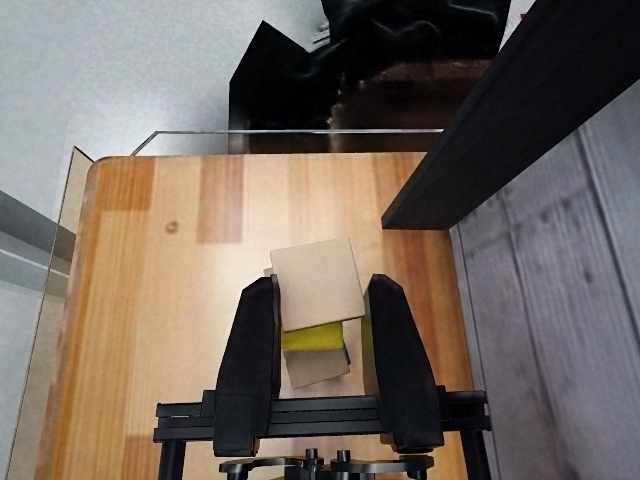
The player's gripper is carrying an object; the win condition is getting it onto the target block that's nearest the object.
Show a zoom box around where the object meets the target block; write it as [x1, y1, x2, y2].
[220, 190, 400, 370]
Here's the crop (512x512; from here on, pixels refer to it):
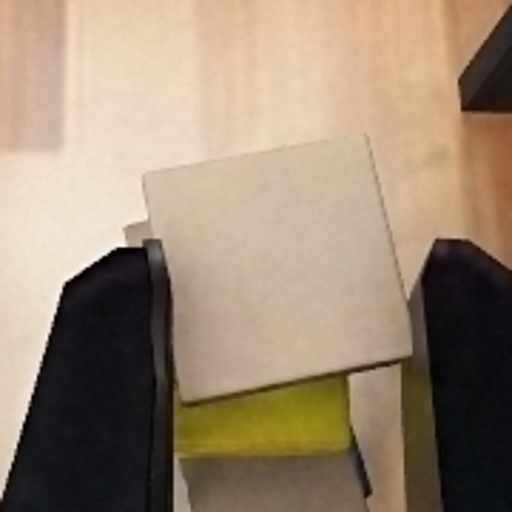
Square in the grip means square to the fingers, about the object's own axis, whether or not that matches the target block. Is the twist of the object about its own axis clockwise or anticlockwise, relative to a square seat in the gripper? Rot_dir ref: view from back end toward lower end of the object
anticlockwise
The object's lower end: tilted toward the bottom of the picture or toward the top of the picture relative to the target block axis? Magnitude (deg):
2 degrees up
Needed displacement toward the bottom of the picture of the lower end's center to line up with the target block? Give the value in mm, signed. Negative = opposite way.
8.4
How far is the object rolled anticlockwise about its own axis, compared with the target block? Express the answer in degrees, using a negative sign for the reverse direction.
11
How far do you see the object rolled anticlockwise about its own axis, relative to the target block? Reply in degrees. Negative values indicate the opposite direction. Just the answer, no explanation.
11
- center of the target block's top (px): (248, 353)
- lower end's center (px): (272, 279)
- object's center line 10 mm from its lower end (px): (276, 267)
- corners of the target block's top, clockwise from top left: (148, 260), (345, 258), (353, 450), (145, 454)
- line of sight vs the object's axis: 9 degrees
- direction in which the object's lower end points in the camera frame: [-0.07, 0.28, 0.96]
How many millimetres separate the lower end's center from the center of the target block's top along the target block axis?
Hard to tell from nearly end-on: roughly 0 to 16 mm. A side view would help.
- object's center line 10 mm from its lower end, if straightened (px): (275, 265)
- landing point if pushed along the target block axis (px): (267, 296)
